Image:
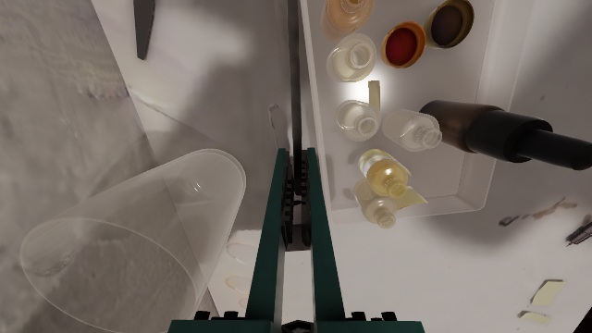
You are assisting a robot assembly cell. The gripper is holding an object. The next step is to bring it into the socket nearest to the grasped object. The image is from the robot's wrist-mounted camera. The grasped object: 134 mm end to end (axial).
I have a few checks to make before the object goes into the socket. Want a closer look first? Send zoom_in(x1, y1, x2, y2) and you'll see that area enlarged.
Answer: zoom_in(250, 140, 350, 240)
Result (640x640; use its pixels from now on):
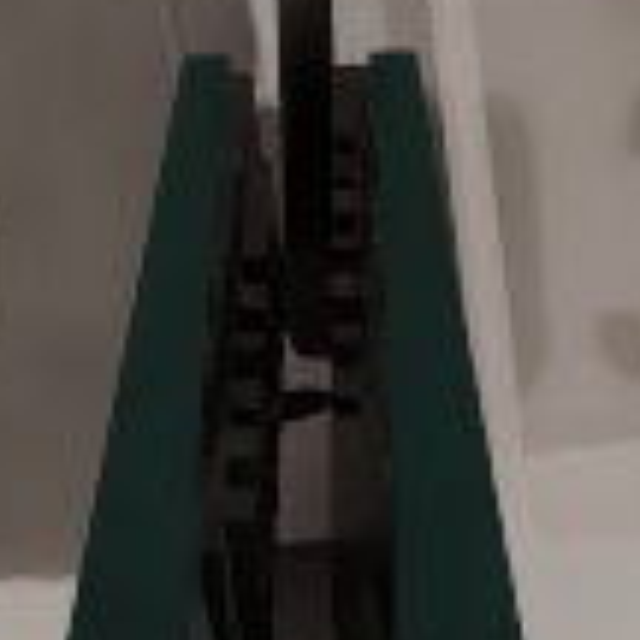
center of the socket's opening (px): [287, 405]
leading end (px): [316, 357]
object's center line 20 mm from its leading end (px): [310, 178]
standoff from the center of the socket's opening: 7 mm
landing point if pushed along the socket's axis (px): [326, 412]
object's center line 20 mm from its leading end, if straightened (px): [286, 181]
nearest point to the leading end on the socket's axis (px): [277, 351]
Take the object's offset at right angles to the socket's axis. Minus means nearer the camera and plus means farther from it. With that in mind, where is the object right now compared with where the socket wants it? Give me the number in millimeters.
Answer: -3 mm
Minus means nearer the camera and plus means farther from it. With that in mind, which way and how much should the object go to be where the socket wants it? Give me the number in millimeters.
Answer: +3 mm
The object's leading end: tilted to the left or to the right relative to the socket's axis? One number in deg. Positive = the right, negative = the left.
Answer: -7
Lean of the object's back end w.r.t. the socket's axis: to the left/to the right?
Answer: right
